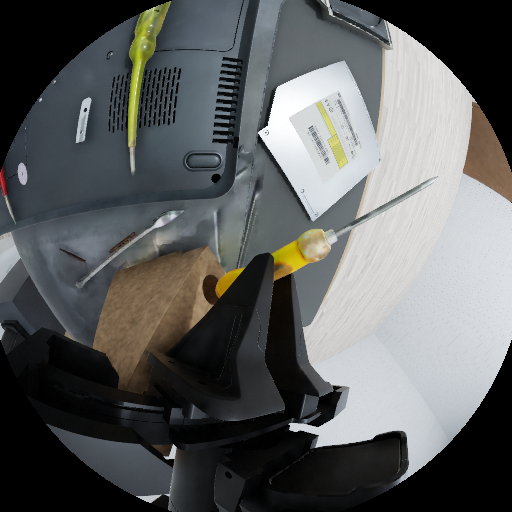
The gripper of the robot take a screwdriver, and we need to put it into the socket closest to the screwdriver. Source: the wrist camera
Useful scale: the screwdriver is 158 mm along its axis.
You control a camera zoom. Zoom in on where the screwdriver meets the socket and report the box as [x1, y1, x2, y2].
[180, 210, 330, 360]
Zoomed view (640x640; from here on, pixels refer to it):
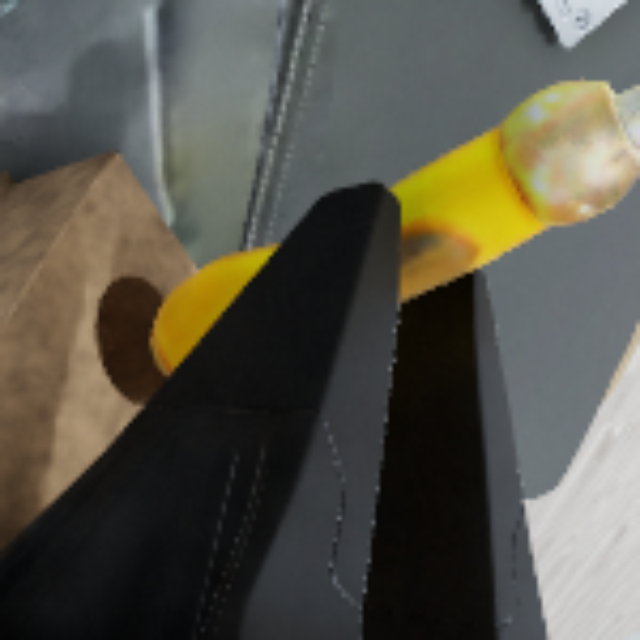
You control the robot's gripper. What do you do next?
Tilt the screwdriver's rear end 12.8° toward the bottom of the picture and 7.3° away from the viewer, pivoting on its leading end. Move the screwdriver 3 mm toward the top of the picture. Then slide it straight in.
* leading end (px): (177, 353)
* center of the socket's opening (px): (140, 339)
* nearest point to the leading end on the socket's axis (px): (171, 334)
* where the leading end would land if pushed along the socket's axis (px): (145, 357)
